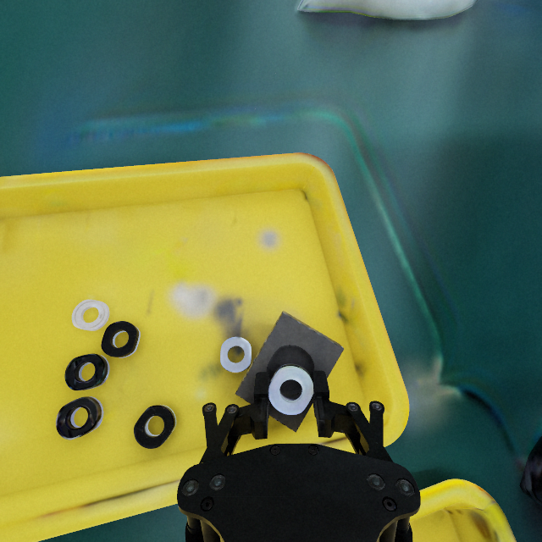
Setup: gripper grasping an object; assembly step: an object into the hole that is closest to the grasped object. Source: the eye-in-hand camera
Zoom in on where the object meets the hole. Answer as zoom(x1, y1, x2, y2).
zoom(230, 300, 370, 440)
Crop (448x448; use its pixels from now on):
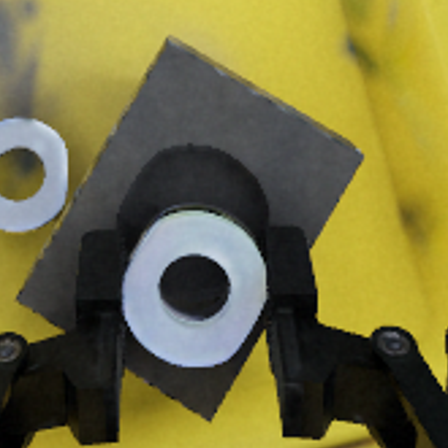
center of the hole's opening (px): (192, 222)
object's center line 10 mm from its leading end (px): (194, 292)
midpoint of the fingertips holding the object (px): (193, 275)
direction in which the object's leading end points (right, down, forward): [0.04, 0.05, 1.00]
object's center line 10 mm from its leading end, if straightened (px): (193, 291)
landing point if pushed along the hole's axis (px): (192, 266)

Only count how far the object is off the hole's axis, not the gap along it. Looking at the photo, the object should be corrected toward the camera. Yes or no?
Yes

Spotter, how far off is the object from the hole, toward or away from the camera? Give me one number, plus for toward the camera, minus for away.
-8.5 mm
